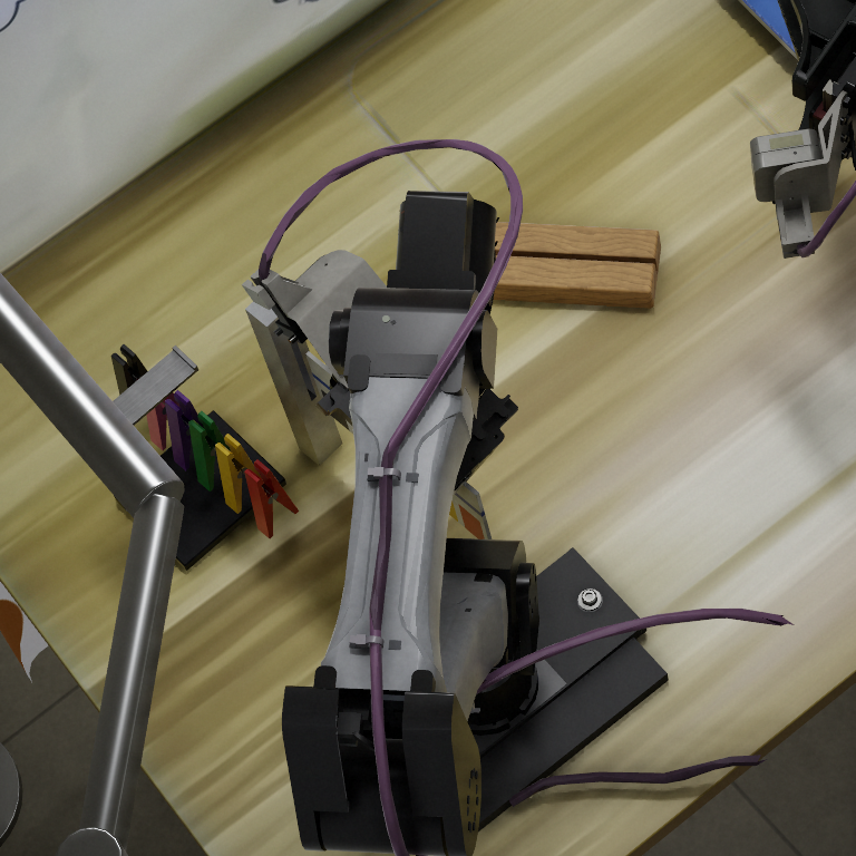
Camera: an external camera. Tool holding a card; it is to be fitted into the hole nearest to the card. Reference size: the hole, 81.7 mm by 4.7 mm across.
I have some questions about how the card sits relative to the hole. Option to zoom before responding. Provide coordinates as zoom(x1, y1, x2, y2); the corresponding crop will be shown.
zoom(210, 250, 520, 560)
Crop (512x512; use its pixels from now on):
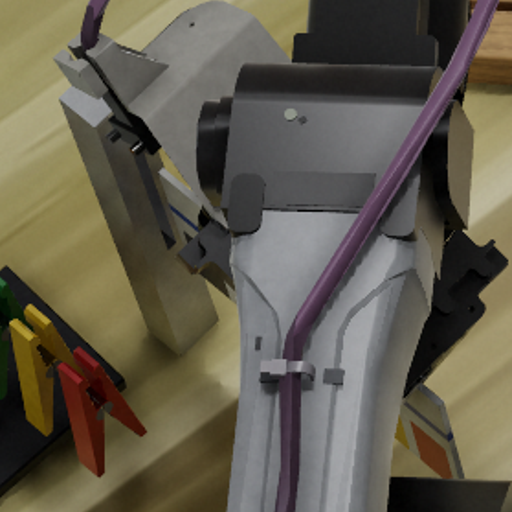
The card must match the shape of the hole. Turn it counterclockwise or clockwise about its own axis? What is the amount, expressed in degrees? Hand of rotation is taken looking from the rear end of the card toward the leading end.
0°
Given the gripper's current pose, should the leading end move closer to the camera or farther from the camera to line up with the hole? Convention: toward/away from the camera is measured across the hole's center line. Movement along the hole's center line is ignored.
Closer
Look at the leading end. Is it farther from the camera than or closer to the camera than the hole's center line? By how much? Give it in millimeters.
Farther, 14.0 mm
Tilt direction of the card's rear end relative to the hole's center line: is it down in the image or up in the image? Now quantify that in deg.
0°
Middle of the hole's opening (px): (154, 197)
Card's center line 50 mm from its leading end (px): (266, 292)
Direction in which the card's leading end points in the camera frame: [-0.71, -0.58, 0.40]
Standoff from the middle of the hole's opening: 6.1 mm
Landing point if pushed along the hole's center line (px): (166, 208)
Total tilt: 1°
